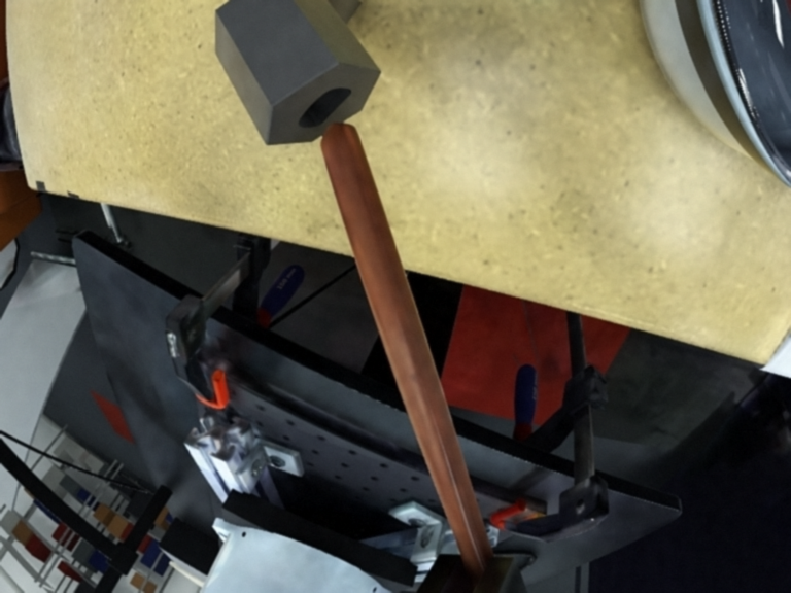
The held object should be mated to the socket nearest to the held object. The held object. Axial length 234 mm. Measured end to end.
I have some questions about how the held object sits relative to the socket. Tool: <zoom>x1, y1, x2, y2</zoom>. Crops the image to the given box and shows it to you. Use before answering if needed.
<zoom>240, 40, 440, 240</zoom>
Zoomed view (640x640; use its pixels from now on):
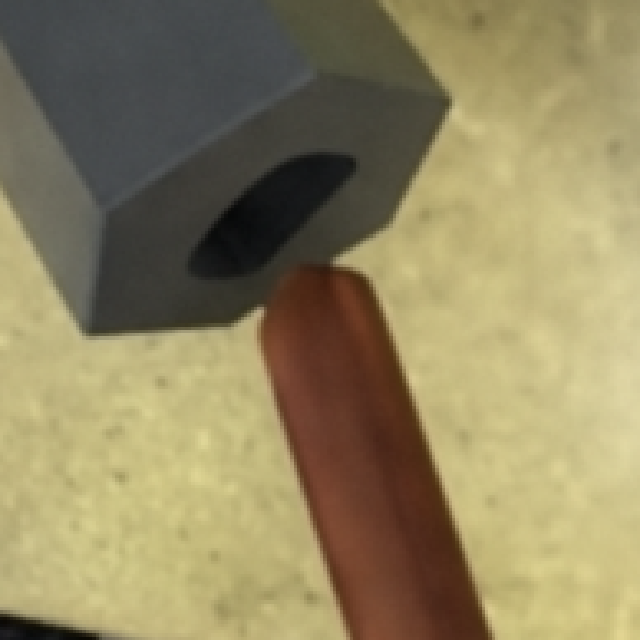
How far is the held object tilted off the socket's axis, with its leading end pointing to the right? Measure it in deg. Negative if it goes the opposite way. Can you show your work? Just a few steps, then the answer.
Leading end at [299, 269]
20 mm back along its center line: [367, 479]
If it were straight, that would be at [419, 460]
The difference has a component of 53.8 px to the left
At about 12.46 px/mm, that's 53.8 / 12.46 = 4.3 mm
Its back end leans asin(4.3 / 20) = 12° that way, so its leading end points to the right
=> 12
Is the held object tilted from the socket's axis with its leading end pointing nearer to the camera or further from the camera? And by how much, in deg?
5 degrees further
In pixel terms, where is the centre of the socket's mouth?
[266, 217]
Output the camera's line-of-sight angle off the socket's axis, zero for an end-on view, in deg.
63
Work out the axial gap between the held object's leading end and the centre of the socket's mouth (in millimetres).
5.9
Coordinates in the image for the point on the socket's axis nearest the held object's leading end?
[299, 269]
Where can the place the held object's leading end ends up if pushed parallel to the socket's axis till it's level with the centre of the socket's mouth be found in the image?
[266, 218]
